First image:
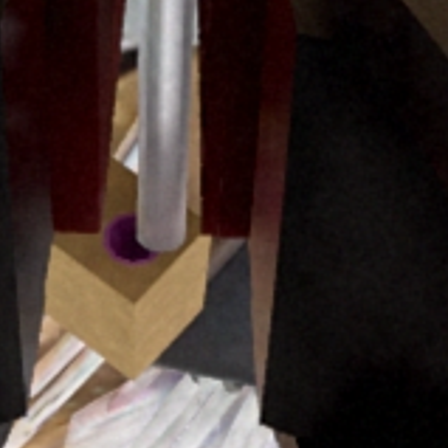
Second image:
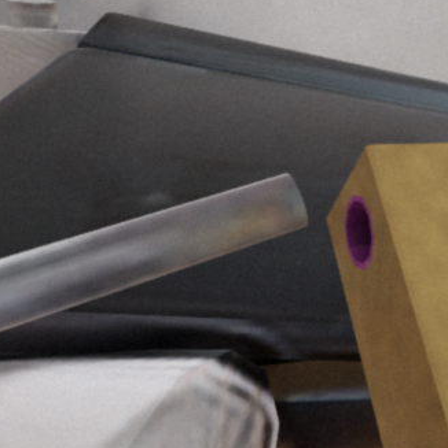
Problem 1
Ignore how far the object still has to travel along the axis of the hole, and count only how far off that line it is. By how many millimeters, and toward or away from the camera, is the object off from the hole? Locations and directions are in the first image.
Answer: 3.5 mm toward the camera.

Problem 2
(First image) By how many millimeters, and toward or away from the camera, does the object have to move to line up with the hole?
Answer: 3.5 mm away from the camera.

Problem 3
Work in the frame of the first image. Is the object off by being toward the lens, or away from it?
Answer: Toward the lens, 3.5 mm.

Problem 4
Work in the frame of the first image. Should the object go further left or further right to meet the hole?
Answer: left

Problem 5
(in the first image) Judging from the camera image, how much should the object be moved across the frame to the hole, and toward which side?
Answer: 4.0 mm toward the left

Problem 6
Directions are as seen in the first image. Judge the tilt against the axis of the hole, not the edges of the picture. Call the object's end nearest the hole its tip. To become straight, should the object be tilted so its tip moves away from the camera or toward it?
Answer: It should be tilted so its tip moves away from the camera.

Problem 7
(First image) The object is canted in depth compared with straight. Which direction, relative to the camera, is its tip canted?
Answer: Toward the camera

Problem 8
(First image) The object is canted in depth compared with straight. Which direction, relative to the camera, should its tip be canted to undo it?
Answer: Away from the camera
